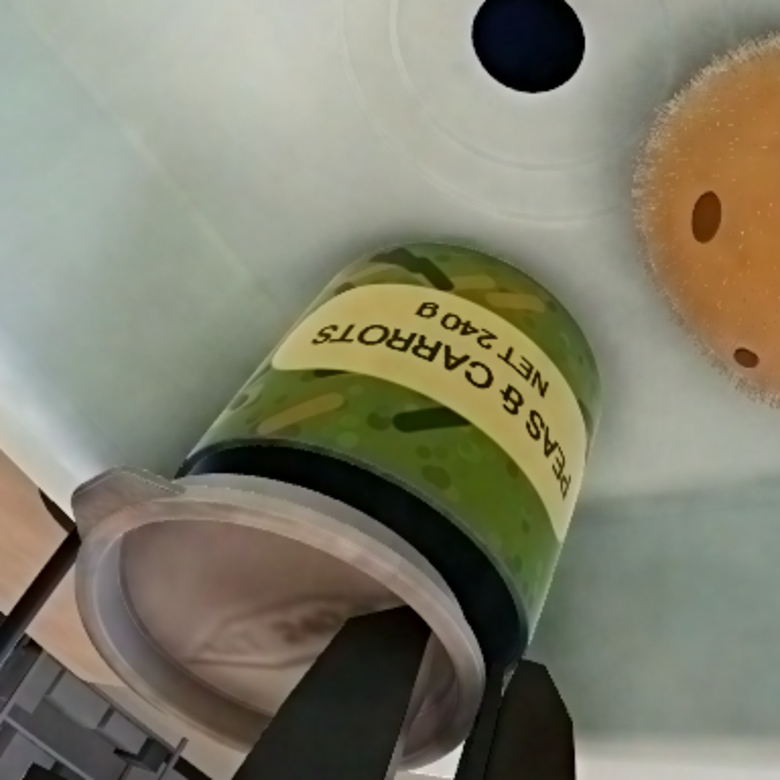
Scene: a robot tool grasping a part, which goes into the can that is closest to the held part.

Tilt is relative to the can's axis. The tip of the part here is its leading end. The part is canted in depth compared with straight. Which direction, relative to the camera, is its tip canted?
Away from the camera
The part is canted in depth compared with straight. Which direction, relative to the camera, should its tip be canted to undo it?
Toward the camera
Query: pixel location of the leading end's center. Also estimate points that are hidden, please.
x=284, y=620
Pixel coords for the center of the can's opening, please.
x=339, y=586
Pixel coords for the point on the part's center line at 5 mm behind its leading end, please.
x=274, y=645
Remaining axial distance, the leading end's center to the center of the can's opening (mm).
9.5 mm
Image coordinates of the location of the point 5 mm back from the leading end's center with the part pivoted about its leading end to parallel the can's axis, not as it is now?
x=269, y=646
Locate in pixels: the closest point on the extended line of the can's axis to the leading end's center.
x=313, y=633
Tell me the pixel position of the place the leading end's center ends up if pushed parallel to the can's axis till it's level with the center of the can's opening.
x=311, y=573
